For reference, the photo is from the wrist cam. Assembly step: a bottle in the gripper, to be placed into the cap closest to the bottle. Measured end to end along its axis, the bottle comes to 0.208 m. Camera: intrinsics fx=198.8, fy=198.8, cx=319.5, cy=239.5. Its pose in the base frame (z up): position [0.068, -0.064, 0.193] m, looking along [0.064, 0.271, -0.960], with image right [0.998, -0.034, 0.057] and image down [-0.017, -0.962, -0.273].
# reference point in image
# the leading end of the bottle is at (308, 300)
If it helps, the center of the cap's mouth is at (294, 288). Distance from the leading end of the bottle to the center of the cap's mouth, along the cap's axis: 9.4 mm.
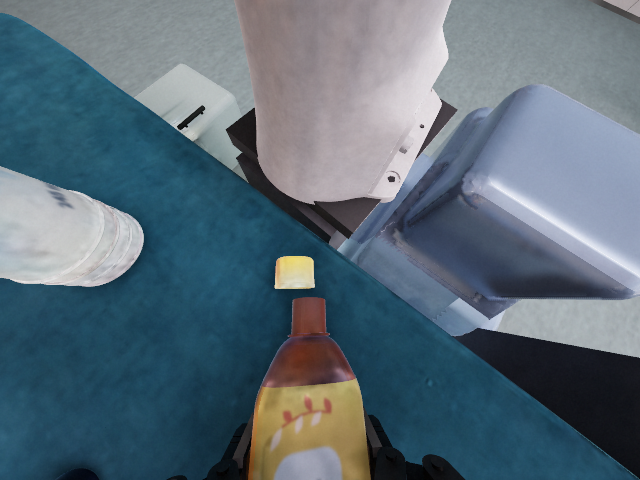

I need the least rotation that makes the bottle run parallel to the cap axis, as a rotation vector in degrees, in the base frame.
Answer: [11, 0, 0]
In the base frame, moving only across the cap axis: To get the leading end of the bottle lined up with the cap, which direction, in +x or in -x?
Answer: -x
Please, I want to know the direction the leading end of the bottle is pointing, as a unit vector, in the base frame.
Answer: [0.00, 0.98, -0.19]
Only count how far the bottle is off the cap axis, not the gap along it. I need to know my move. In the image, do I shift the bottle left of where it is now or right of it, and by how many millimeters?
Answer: Left of it, 10.8 mm
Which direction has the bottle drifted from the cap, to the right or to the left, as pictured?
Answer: It has drifted to the right.
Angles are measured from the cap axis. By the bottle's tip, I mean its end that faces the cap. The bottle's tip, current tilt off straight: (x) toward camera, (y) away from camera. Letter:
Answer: y
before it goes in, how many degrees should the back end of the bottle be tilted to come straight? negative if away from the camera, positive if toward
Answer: -11°
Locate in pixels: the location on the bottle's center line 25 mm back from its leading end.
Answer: (309, 336)
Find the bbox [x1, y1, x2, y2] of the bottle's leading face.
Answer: [292, 296, 325, 303]
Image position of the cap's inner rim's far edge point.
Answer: (295, 288)
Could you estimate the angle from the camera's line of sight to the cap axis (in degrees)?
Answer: 88°
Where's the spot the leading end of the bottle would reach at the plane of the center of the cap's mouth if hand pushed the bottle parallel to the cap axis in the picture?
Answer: (308, 287)
